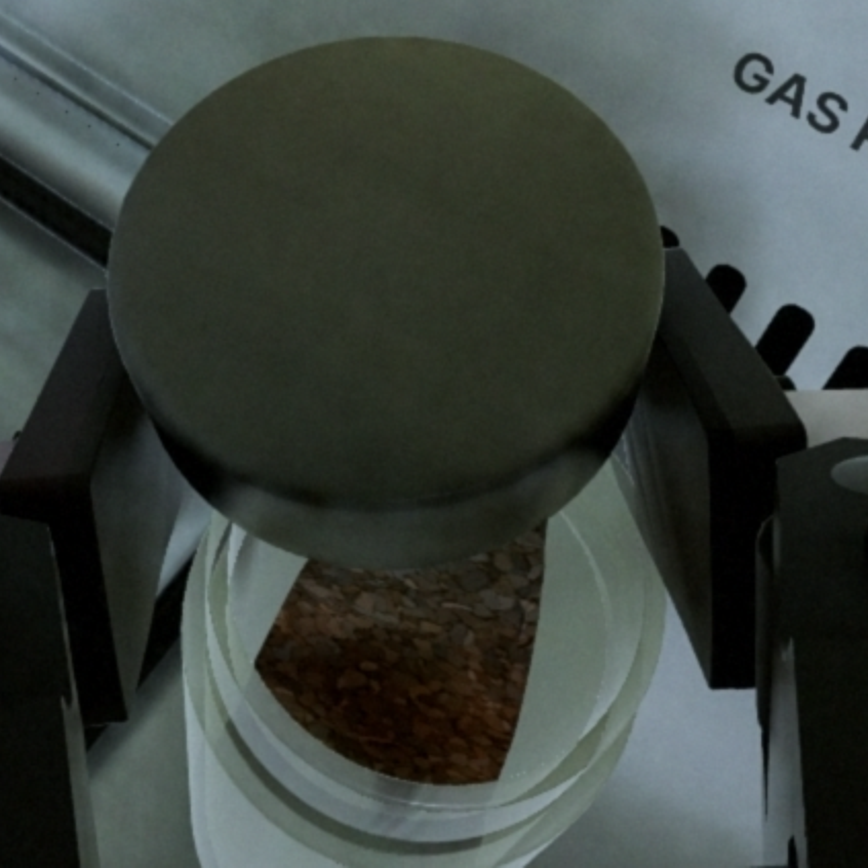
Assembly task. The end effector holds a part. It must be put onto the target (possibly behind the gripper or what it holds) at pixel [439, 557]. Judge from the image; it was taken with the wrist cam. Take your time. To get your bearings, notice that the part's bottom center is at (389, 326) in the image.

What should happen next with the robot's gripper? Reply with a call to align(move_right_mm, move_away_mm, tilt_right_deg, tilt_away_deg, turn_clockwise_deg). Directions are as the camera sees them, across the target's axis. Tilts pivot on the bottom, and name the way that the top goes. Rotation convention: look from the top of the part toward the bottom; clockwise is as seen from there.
align(9.4, -16.7, 8, 5, 0)
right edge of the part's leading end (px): (640, 383)
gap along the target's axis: 5.3 mm
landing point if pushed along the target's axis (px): (382, 357)
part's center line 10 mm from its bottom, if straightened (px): (403, 261)
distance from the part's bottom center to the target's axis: 19.2 mm
